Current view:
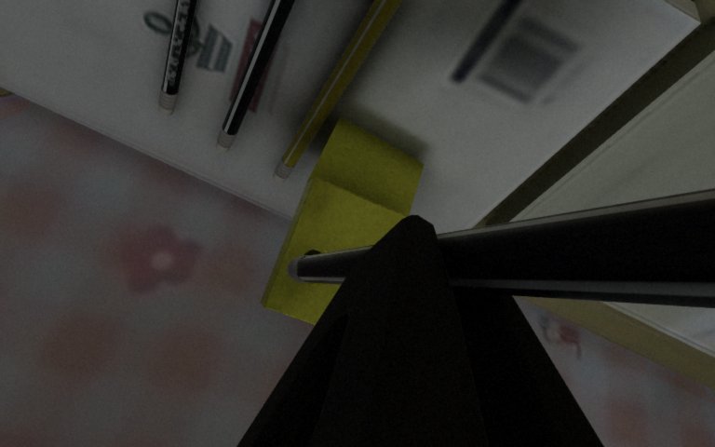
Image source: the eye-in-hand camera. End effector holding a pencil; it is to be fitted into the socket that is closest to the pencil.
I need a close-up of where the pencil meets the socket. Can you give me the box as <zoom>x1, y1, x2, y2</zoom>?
<zoom>240, 180, 380, 320</zoom>
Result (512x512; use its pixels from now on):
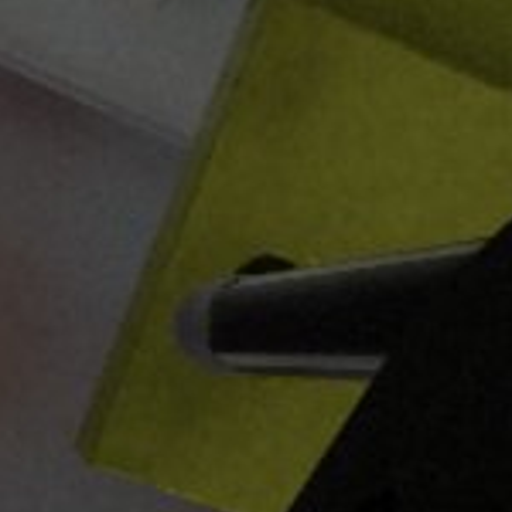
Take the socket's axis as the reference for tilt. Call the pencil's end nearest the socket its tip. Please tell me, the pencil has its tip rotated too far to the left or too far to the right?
Too far to the left.
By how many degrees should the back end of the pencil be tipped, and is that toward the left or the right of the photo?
3°, toward the left.
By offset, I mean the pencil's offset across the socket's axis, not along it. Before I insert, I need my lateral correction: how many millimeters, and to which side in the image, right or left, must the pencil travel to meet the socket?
8.5 mm, right
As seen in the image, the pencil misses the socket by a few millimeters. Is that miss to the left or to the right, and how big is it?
To the left, 8.5 mm
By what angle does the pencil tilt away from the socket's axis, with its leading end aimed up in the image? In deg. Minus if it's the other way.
-3
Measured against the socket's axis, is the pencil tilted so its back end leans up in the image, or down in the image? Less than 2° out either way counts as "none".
Up
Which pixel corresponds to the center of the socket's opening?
(282, 319)
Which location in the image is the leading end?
(208, 327)
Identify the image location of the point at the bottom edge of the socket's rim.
(282, 387)
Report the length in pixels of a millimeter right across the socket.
11.1
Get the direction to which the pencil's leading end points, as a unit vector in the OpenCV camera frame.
[-0.33, 0.10, 0.94]
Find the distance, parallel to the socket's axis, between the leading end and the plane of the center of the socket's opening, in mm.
Can't tell exactly when looking along the axis: probably 0 to 16 mm. A side view would help.
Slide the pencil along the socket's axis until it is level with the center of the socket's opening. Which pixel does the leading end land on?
(186, 322)
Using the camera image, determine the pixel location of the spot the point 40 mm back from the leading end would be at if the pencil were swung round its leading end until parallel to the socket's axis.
(315, 350)
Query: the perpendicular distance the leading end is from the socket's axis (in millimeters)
8.5 mm
